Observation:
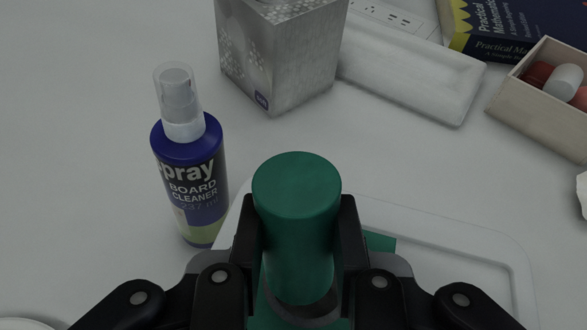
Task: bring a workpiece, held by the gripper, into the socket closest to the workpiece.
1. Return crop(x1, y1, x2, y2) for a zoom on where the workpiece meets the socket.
crop(150, 90, 390, 330)
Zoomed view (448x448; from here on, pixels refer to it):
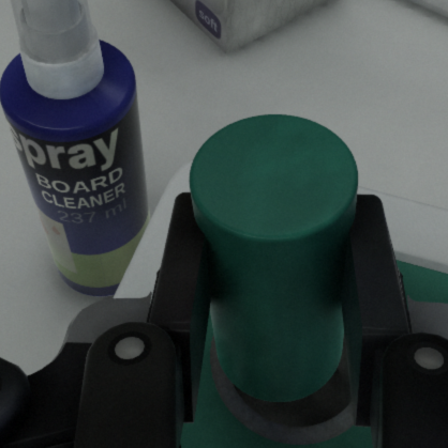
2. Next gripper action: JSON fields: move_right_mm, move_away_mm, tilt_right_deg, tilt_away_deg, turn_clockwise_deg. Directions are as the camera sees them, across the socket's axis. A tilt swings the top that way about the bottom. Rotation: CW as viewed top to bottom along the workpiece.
{"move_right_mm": 4.6, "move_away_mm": 3.7, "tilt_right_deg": 7, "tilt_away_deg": -5, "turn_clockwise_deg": 0}
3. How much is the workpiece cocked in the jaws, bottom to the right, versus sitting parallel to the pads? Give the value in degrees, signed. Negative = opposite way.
2.0
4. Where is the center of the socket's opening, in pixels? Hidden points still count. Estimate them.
(295, 354)
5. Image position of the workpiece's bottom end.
(279, 342)
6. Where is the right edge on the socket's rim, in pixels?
(363, 373)
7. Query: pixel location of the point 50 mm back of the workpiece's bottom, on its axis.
(275, 206)
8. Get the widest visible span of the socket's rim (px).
140 px
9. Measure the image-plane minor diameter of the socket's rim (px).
132 px
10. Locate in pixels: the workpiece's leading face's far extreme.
(293, 289)
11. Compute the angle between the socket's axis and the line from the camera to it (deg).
22.0°
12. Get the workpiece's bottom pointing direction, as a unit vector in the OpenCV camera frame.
[0.03, 0.70, 0.71]
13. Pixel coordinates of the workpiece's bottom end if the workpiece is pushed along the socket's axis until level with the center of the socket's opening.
(274, 363)
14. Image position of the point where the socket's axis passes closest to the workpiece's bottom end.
(301, 332)
